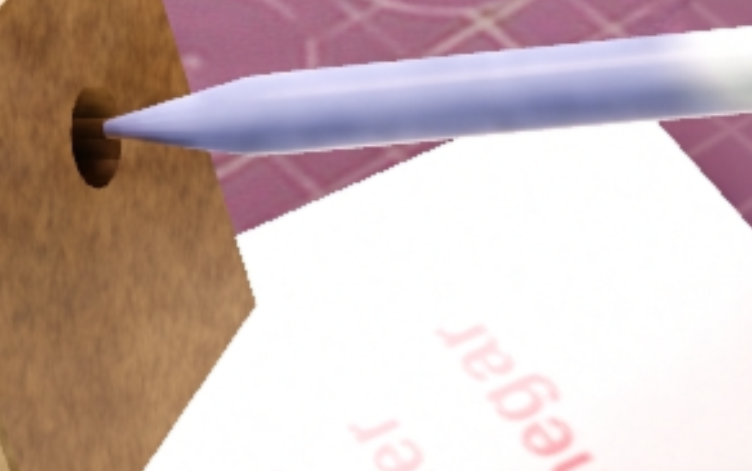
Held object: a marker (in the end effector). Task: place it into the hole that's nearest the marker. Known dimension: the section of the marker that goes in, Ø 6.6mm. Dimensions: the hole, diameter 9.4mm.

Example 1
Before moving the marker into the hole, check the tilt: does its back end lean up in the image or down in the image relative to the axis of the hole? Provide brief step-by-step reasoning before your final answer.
Leading end at x=108, y=129
50 mm back along its center line: x=627, y=81
If it were straight, that would be at x=635, y=107
The difference has a component of 26.4 px up in the image
At about 12.03 px/mm, that's 26.4 / 12.03 = 2.2 mm
Its back end leans asin(2.2 / 50) = 3° that way, so its leading end points down in the image
Final answer: Up
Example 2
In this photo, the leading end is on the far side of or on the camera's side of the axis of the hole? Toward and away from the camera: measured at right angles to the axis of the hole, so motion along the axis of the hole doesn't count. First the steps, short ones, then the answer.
Leading end at x=108, y=129, hole at x=96, y=135
Gap along the axis ≈ 2.6 mm
Pushed straight in, it lands at x=81, y=130
Its miss has a component of 14.4 px towards the camera
Scale that way ≈ 5.43 px/mm
Offset = 14.4 / 5.43 = 2.7 mm
Final answer: Camera's side
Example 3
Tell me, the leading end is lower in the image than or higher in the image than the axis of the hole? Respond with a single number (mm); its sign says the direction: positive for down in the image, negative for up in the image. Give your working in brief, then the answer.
Leading end at x=108, y=129, hole at x=96, y=135
Gap along the axis ≈ 2.6 mm
Pushed straight in, it lands at x=81, y=130
Its miss has a component of 5.4 px up in the image
Scale that way ≈ 11.3 px/mm
Offset = 5.4 / 11.3 = 0.5 mm
Final answer: -0.5
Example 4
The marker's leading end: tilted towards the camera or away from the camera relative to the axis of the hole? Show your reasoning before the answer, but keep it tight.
If it were straight, the marker would be seen about 62° from end-on
It's seen about 60° from end-on
Its back end leans 62 - 60 = 2° towards the camera, so its leading end points away from the camera
Final answer: Away
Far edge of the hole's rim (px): x=122, y=134
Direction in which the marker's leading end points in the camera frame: [-0.86, 0.10, 0.50]
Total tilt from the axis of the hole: 3 deg
